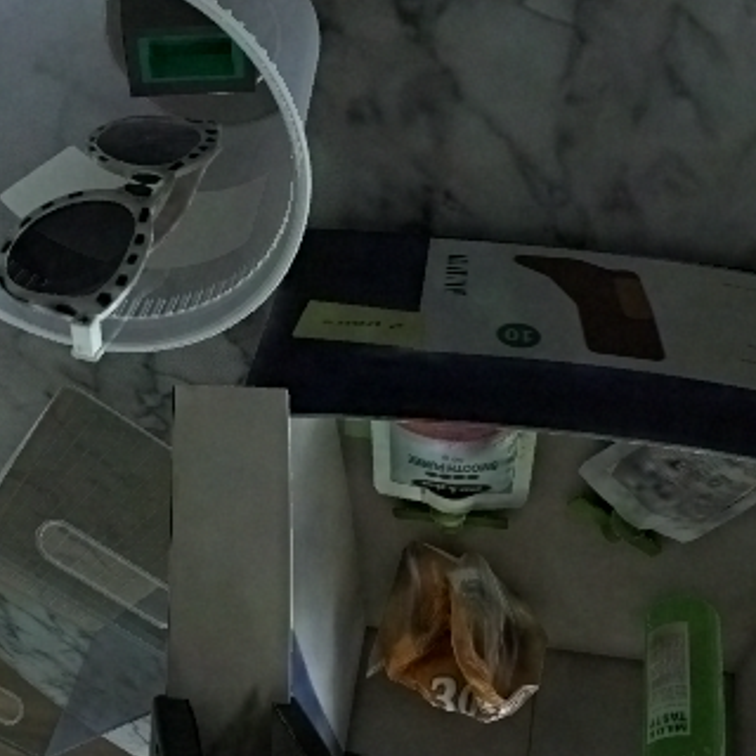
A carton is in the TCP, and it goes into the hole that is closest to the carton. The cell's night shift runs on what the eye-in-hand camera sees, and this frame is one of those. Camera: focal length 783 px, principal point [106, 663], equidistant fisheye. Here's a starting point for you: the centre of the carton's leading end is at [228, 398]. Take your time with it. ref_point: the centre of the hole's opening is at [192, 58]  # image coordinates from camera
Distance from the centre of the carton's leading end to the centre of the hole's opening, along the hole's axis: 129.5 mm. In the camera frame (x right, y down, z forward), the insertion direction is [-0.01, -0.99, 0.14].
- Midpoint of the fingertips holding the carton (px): [219, 736]
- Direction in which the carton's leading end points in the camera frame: [0.03, -1.00, 0.08]
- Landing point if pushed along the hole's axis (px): [192, 56]
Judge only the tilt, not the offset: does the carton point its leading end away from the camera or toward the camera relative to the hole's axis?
Toward
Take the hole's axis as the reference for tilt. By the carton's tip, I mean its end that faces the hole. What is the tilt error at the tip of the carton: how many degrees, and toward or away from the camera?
3° toward the camera
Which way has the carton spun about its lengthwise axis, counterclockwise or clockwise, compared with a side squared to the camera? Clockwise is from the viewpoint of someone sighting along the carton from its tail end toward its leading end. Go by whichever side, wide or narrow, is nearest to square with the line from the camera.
Clockwise
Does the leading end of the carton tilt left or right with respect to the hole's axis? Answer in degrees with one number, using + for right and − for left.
3
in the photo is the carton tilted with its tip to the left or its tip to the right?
right
